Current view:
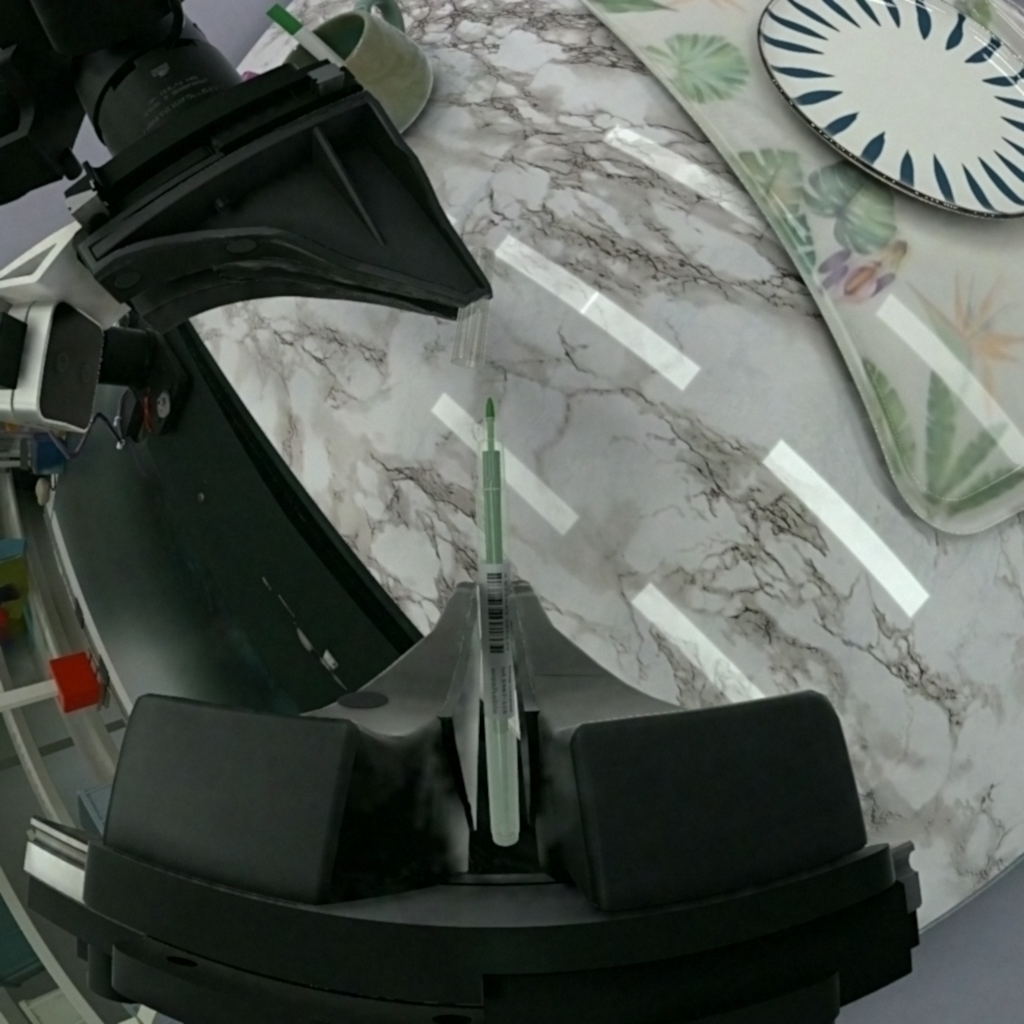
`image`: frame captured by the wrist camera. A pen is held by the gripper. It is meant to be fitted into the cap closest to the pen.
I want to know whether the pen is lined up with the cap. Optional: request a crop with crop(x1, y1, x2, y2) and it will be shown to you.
crop(380, 310, 590, 520)
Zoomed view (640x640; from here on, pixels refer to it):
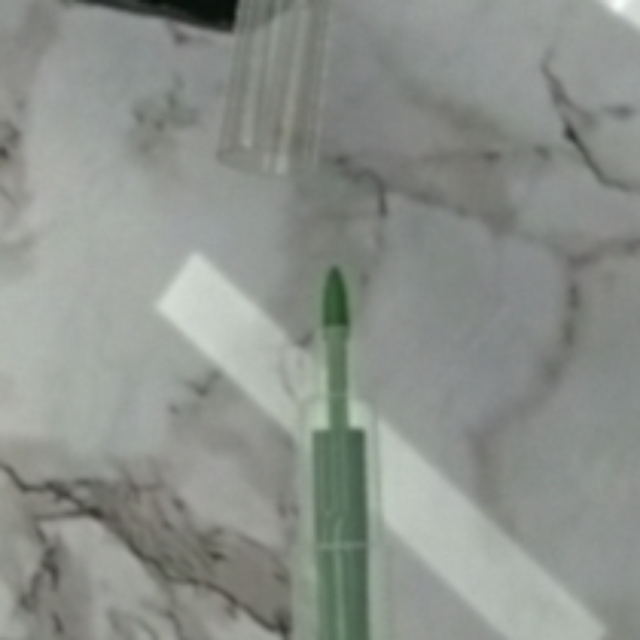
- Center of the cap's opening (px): [264, 162]
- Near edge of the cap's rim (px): [265, 151]
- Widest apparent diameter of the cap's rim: 82 px
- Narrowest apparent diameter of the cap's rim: 23 px
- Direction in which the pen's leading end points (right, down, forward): [-0.03, -1.00, -0.06]
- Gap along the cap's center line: 12.4 mm
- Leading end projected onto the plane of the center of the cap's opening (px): [348, 143]

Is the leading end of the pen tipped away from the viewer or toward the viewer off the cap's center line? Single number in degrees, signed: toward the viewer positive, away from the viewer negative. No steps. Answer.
3

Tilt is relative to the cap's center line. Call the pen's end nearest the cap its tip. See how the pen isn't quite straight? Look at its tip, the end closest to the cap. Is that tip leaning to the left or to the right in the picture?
Left

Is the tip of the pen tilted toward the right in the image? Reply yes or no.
no

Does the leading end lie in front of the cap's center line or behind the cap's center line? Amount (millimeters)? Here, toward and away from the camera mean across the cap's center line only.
In front, 10.0 mm

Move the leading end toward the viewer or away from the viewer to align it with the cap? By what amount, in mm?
Away, 10.0 mm
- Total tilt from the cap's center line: 8°
